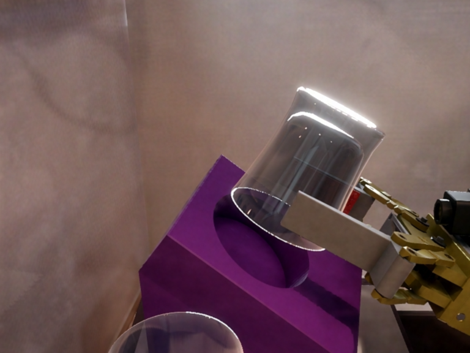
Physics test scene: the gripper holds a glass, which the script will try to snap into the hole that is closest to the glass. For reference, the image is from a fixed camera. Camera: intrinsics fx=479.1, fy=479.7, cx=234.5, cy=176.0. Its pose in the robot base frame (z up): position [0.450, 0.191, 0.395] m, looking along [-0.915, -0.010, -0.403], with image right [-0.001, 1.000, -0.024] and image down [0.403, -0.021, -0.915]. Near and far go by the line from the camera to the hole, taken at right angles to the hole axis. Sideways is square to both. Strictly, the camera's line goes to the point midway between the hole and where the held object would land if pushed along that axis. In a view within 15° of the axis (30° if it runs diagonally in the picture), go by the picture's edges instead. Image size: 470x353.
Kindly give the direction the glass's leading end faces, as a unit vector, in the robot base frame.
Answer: [0.08, -0.47, -0.88]

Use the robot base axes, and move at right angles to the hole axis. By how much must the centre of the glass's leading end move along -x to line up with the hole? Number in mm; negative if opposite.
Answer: -4

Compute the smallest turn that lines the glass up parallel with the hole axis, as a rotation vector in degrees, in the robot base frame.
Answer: [-6, 15, -9]

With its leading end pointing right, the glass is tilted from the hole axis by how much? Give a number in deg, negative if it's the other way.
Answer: +13

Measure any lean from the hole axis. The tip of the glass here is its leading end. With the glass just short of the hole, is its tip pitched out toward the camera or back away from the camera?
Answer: Out toward the camera

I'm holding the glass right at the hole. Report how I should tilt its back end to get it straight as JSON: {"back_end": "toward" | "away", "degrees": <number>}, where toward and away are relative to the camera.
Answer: {"back_end": "toward", "degrees": 13}

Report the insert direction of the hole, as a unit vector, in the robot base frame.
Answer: [-0.22, -0.55, -0.80]

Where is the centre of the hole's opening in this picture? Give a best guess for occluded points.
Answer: (262, 237)

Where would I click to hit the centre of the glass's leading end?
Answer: (279, 217)

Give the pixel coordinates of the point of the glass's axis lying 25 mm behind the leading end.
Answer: (297, 186)

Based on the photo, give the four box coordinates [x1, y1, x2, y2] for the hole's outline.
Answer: [213, 193, 309, 287]

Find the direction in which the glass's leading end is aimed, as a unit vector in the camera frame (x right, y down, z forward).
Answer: [-0.45, 0.85, 0.28]

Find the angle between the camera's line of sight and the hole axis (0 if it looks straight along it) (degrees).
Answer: 55

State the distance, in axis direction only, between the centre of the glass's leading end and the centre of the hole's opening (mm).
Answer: 19

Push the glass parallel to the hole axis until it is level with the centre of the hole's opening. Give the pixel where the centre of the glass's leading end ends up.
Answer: (263, 234)

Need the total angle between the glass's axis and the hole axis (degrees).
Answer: 18

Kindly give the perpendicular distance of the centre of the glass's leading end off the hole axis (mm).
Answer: 4
